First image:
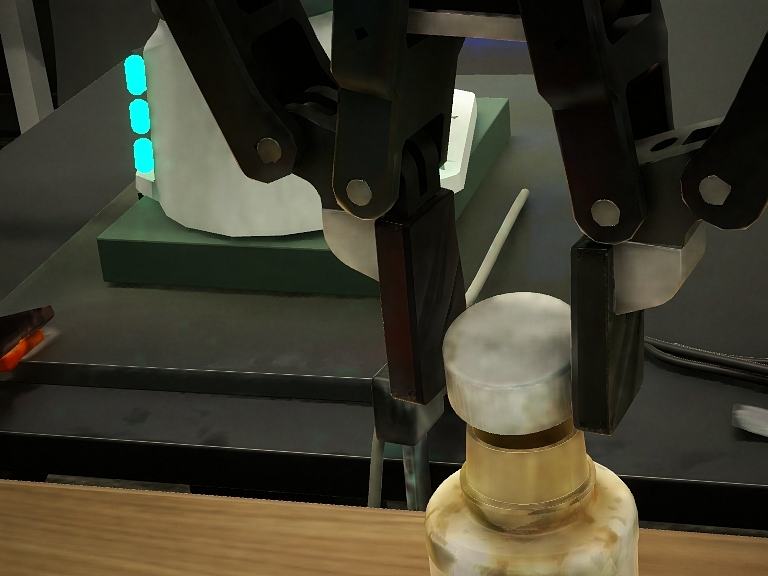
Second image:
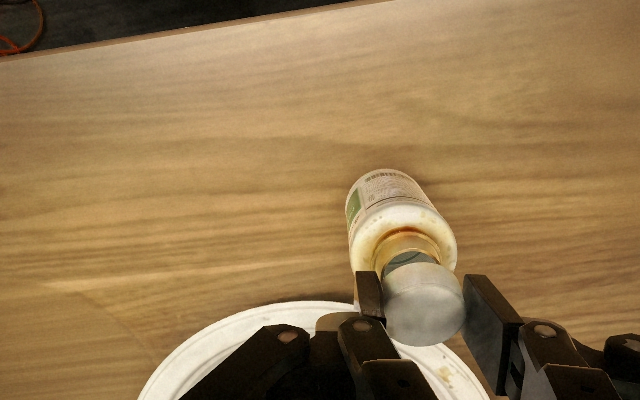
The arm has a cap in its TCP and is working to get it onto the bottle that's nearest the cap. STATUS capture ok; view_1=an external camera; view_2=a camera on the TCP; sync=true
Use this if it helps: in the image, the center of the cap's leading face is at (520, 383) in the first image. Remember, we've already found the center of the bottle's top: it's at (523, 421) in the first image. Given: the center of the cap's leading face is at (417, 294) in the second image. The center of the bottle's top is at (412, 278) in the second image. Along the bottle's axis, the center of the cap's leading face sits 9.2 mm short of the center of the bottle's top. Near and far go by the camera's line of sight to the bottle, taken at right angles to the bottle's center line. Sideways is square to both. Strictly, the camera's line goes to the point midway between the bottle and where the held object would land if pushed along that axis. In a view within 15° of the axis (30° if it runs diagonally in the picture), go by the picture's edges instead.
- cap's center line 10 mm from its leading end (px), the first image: (514, 344)
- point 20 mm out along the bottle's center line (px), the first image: (517, 328)
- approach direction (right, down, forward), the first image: [0.10, 0.90, 0.42]
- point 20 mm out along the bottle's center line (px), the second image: (421, 304)
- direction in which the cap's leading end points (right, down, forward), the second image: [0.00, -0.50, 0.87]
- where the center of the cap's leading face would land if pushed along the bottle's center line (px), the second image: (413, 282)
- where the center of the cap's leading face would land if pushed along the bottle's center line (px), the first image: (523, 426)
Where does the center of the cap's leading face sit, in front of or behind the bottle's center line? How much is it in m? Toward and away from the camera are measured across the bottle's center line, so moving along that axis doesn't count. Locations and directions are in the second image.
0.002 m behind
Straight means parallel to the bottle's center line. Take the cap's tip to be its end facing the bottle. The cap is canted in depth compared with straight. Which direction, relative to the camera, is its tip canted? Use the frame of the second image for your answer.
Toward the camera
